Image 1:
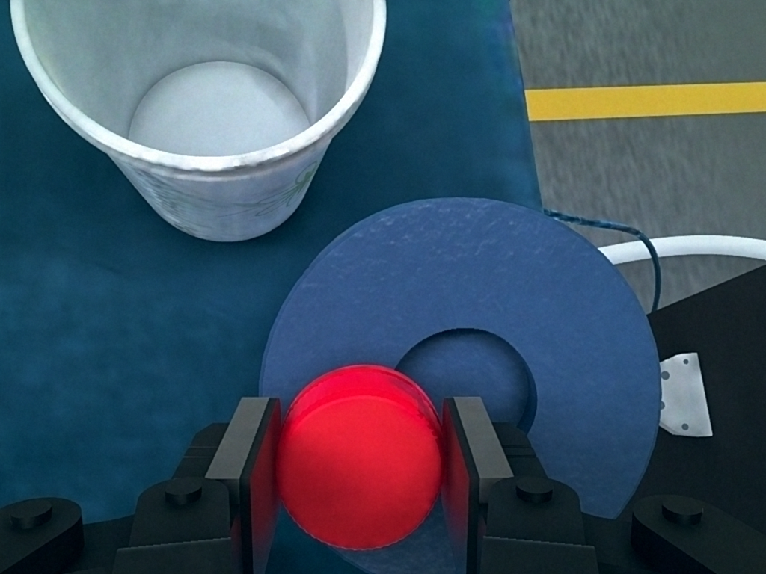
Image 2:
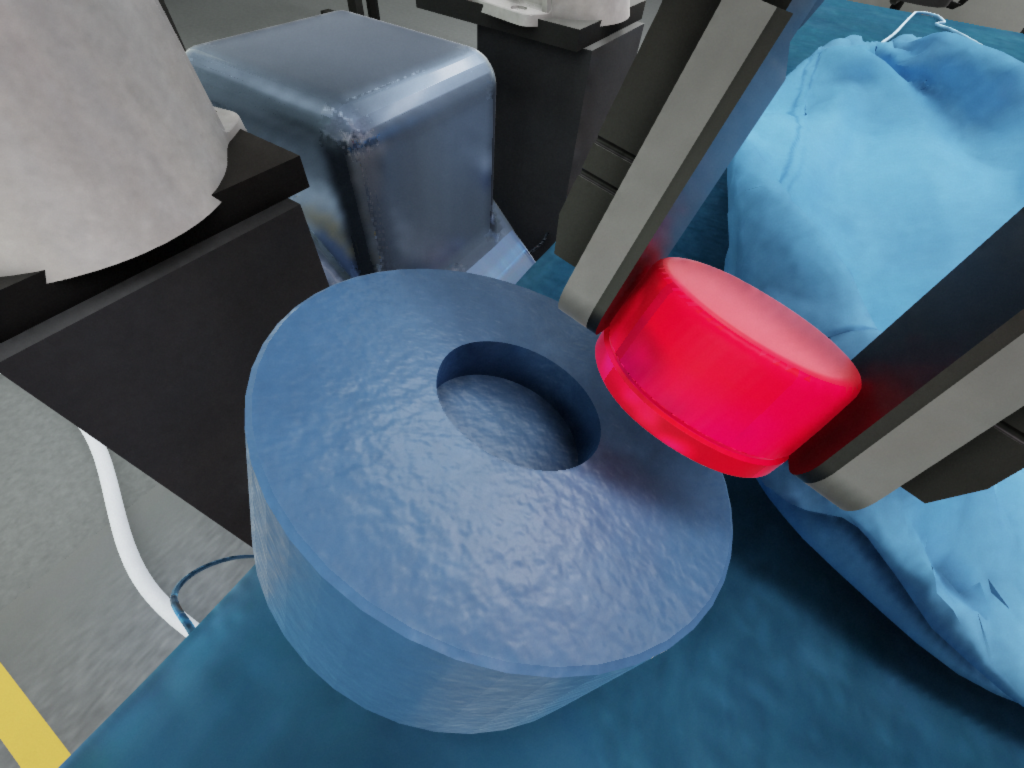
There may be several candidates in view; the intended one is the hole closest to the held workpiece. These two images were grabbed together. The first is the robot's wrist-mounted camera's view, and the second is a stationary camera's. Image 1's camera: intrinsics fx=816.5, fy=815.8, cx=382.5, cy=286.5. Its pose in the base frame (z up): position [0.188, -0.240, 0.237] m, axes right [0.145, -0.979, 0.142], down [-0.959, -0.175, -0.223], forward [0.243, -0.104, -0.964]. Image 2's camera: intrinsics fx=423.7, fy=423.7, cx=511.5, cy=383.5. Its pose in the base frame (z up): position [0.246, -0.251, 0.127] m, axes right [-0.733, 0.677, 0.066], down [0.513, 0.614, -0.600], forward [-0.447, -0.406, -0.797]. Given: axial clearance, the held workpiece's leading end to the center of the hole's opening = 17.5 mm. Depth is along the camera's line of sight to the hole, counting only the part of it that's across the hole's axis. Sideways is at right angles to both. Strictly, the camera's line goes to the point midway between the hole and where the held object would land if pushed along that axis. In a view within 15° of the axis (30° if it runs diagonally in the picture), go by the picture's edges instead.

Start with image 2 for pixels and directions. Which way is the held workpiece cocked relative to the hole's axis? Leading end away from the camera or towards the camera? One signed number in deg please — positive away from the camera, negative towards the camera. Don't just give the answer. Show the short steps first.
If it were straight, the held workpiece would be seen about 63° from end-on
It's seen about 66° from end-on
Its tail end leans 66 - 63 = 3° away from the camera, so its leading end points towards the camera
=> -3
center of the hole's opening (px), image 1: (461, 401)
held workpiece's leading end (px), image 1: (362, 442)
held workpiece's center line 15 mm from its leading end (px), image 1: (361, 471)
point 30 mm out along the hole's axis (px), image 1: (482, 442)
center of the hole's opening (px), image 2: (522, 397)
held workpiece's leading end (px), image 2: (682, 395)
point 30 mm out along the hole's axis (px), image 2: (598, 255)
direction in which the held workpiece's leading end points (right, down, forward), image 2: [-0.39, 0.71, 0.58]
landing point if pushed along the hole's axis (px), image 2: (625, 461)
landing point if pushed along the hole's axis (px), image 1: (361, 418)
